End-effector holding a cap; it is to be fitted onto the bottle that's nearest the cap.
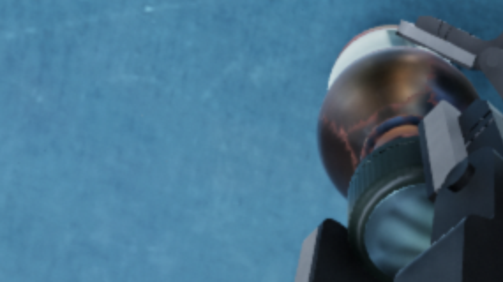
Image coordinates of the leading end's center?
(414, 195)

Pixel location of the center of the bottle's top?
(410, 172)

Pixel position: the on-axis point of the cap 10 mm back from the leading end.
(420, 219)

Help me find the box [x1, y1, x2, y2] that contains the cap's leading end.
[347, 134, 480, 250]

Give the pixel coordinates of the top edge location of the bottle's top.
(410, 133)

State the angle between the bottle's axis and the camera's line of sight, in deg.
15

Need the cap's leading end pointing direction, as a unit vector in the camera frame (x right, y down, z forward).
[-0.09, -0.48, 0.87]

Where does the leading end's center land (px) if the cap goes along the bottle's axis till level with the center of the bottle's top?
(397, 123)

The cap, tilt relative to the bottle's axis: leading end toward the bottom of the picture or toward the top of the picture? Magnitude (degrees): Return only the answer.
14 degrees up

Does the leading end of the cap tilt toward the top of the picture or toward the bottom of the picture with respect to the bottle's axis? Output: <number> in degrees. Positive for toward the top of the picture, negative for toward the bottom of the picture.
14

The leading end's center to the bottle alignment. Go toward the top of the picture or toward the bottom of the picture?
down

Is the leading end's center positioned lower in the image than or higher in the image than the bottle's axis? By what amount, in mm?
16 mm higher

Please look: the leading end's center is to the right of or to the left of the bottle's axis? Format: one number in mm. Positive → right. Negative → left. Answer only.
-4

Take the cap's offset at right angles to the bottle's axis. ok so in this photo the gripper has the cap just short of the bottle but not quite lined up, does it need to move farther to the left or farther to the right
farther to the right
